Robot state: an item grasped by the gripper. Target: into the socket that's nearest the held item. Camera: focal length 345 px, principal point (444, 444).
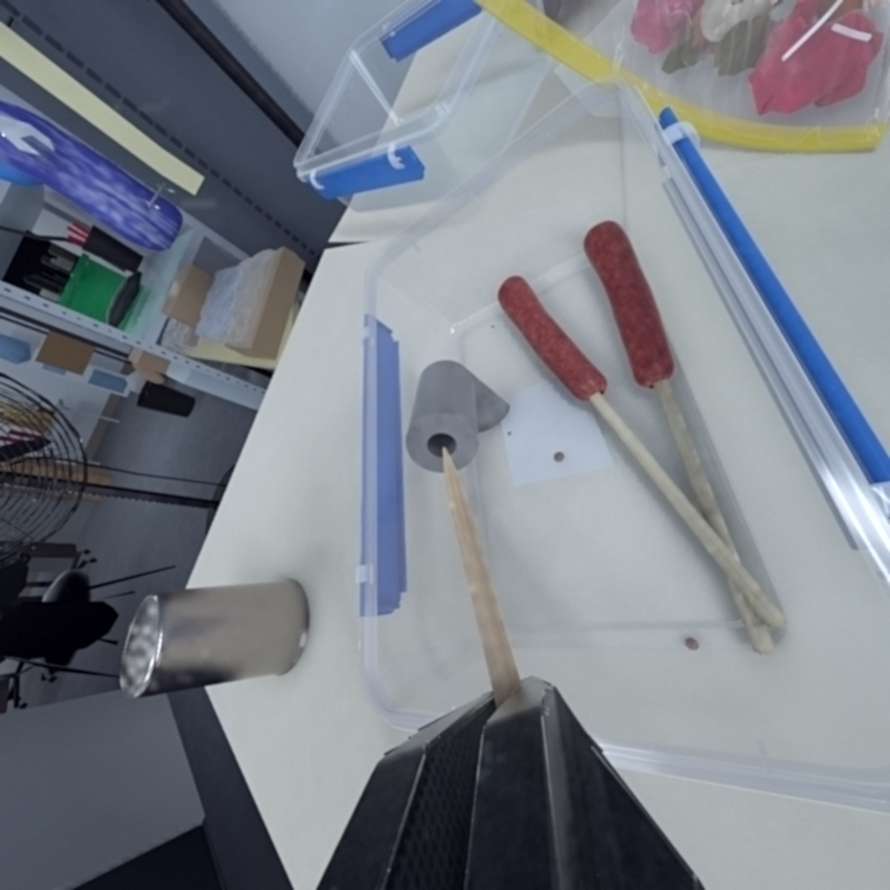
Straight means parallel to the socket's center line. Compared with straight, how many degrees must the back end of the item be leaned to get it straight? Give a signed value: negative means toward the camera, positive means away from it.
-3°

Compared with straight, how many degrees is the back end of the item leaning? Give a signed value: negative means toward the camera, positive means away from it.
+3°

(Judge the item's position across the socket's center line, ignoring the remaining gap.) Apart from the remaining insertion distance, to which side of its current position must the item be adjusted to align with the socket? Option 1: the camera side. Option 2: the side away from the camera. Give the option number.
2

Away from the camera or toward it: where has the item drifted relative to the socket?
Toward it

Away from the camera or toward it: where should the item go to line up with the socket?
Away from it

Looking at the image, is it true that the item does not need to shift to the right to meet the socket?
Yes

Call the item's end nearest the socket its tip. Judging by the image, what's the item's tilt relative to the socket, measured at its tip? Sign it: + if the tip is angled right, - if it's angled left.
-12°
